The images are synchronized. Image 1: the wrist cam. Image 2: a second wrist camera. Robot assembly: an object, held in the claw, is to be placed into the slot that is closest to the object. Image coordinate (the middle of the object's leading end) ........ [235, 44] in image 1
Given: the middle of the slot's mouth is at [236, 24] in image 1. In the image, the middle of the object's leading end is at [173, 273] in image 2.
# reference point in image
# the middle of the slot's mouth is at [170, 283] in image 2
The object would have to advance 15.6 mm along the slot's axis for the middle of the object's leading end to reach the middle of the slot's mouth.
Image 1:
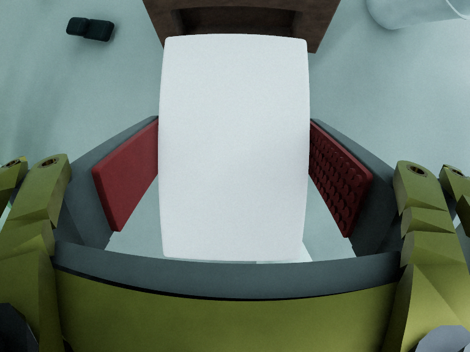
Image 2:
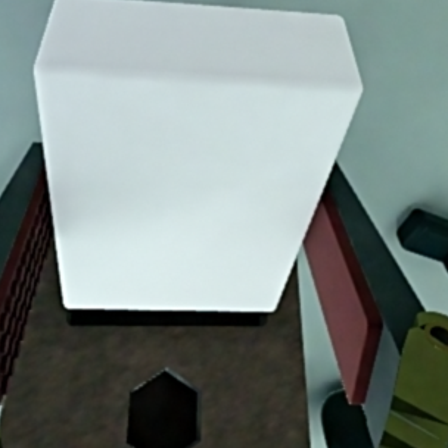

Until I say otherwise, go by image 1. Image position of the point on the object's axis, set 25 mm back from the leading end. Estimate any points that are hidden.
[234, 89]
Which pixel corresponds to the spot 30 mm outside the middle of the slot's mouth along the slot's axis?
[234, 65]
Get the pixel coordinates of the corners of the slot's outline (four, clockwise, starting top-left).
[169, 10], [304, 12], [293, 43], [179, 41]
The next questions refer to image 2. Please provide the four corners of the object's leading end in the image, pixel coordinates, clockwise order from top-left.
[76, 235], [268, 241], [275, 313], [63, 310]
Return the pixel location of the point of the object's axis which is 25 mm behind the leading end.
[178, 234]
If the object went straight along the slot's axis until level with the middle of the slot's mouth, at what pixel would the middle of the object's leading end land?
[170, 282]
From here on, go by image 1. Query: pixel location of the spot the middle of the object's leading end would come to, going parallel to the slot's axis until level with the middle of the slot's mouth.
[236, 24]
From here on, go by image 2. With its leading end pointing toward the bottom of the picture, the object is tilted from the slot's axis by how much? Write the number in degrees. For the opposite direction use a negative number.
15
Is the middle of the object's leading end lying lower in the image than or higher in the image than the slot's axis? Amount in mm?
Higher, 0.4 mm
